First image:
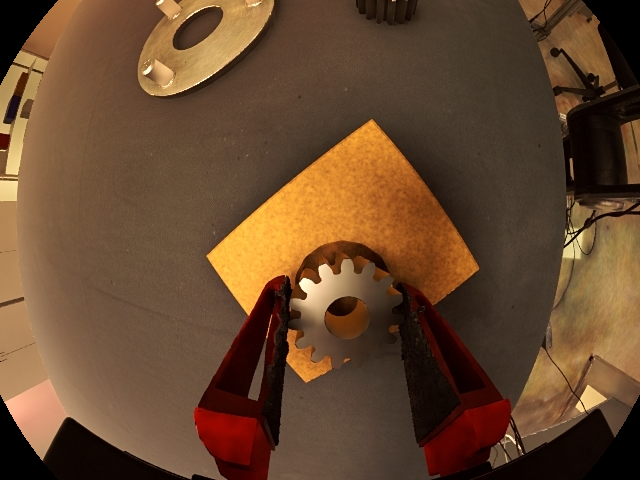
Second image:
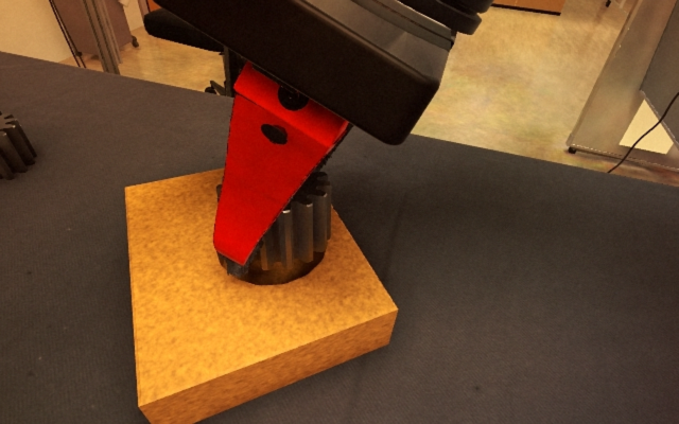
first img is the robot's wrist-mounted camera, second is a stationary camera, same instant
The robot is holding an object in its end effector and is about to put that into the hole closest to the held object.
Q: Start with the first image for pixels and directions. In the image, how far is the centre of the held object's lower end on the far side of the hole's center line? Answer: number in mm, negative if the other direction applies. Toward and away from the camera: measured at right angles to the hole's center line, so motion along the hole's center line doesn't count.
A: 3.2
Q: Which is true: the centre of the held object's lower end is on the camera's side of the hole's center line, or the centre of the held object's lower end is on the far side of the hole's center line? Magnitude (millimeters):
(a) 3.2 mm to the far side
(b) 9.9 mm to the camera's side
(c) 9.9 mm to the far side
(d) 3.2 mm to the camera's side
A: a
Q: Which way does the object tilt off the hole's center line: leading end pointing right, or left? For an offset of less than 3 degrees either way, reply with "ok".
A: left
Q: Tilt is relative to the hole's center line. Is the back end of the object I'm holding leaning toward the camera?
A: Yes.
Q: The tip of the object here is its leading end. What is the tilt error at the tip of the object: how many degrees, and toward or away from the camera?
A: 5° away from the camera
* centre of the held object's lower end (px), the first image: (340, 299)
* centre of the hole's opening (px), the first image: (343, 290)
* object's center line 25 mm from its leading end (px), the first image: (347, 318)
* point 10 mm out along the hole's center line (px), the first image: (341, 297)
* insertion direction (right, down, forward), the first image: [0.15, -0.08, 0.98]
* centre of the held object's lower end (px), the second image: (278, 236)
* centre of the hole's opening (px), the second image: (272, 241)
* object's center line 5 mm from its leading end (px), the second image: (278, 226)
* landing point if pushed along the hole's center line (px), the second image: (279, 244)
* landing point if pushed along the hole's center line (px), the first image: (341, 296)
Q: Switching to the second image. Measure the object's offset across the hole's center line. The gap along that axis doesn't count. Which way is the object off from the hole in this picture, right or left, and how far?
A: Right, 2.6 mm
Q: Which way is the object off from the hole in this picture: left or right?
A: right
